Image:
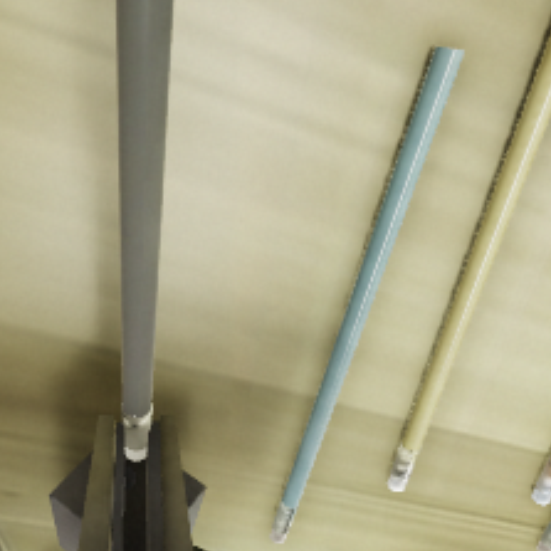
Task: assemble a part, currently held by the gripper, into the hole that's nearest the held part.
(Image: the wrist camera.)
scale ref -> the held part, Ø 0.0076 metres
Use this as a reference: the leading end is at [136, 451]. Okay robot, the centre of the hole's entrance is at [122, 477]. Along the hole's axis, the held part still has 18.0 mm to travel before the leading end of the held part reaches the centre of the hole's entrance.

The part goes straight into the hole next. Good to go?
Not yet. Move the part 3.5 mm to the left and 0.8 mm away from the viewer. Then slide it straight in.
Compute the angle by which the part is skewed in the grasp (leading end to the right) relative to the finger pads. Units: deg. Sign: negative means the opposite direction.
0
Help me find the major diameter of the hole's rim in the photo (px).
28 px
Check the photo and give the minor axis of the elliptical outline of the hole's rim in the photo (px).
25 px
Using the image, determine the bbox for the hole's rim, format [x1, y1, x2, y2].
[108, 465, 136, 490]
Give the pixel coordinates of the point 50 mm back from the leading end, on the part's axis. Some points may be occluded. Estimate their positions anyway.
[138, 331]
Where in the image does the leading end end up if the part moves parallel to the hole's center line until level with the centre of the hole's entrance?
[133, 480]
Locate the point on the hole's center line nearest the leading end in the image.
[123, 448]
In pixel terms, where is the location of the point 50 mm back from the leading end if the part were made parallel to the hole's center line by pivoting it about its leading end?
[146, 333]
